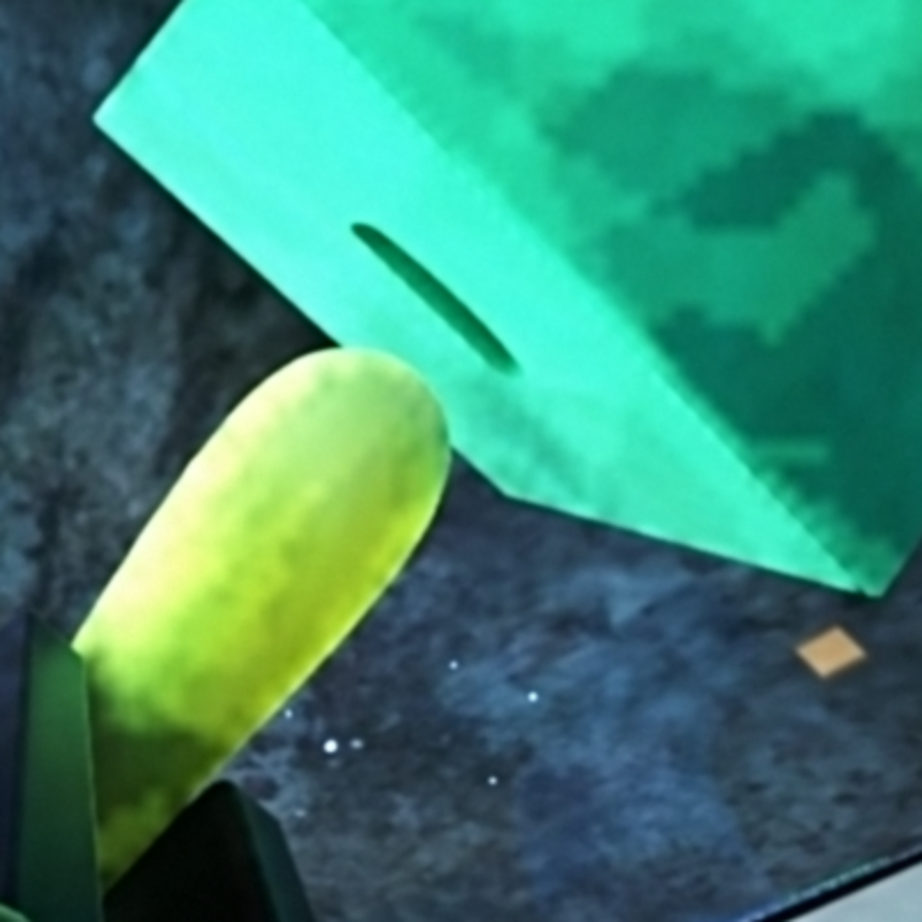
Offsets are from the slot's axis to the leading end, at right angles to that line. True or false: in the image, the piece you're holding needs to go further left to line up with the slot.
True

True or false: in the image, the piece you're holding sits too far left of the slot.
False

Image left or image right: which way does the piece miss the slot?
Image right

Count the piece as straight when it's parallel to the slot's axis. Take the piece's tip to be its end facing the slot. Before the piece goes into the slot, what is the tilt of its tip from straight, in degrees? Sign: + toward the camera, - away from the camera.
-6°

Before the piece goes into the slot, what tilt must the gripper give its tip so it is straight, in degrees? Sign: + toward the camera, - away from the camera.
+6°
